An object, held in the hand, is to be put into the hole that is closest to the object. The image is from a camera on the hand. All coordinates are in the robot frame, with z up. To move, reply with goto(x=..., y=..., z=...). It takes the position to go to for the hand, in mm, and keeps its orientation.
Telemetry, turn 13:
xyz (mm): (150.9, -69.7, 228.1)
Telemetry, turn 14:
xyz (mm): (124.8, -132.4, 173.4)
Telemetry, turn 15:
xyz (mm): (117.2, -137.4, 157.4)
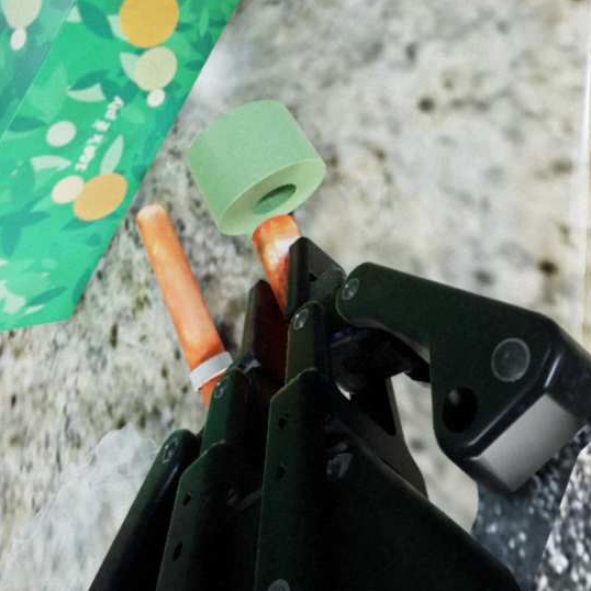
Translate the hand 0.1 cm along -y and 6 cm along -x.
goto(x=57.2, y=-138.4, z=157.4)

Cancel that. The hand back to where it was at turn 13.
goto(x=150.9, y=-69.7, z=228.1)
